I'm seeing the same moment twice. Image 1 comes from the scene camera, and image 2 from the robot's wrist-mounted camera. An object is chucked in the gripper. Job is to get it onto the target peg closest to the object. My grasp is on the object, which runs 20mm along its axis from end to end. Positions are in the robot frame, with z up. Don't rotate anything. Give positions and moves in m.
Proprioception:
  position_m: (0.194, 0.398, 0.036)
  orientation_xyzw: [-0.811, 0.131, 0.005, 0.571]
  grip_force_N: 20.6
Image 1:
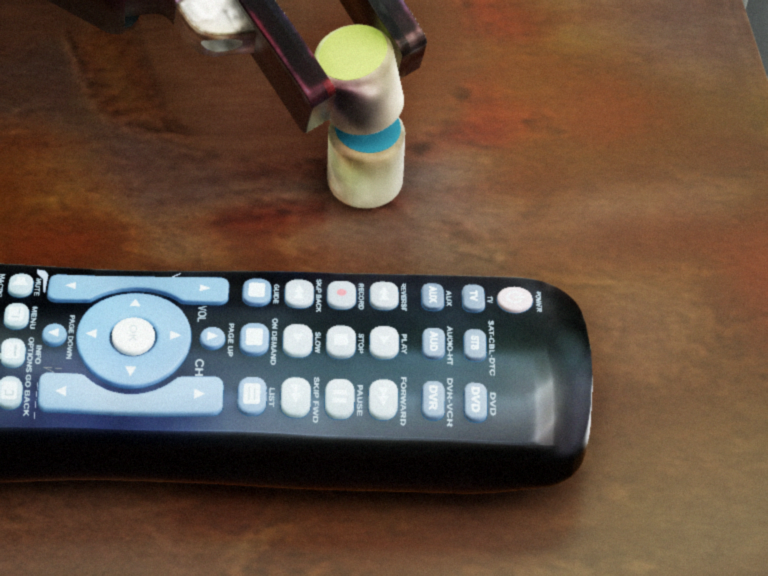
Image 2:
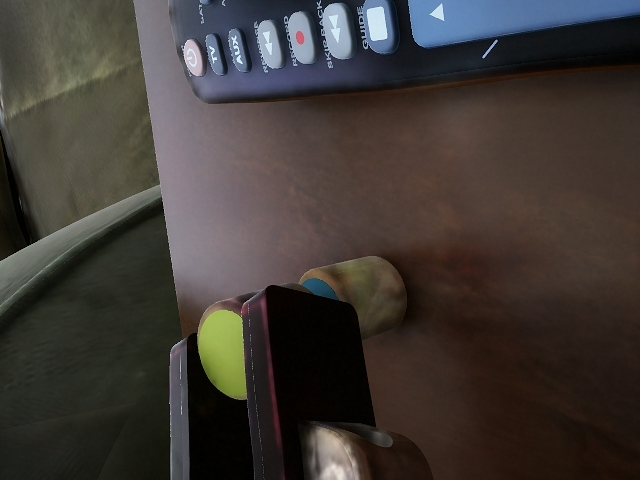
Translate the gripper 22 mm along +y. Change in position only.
(0.000, 0.022, 0.000)

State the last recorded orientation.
[-0.811, 0.131, 0.005, 0.571]
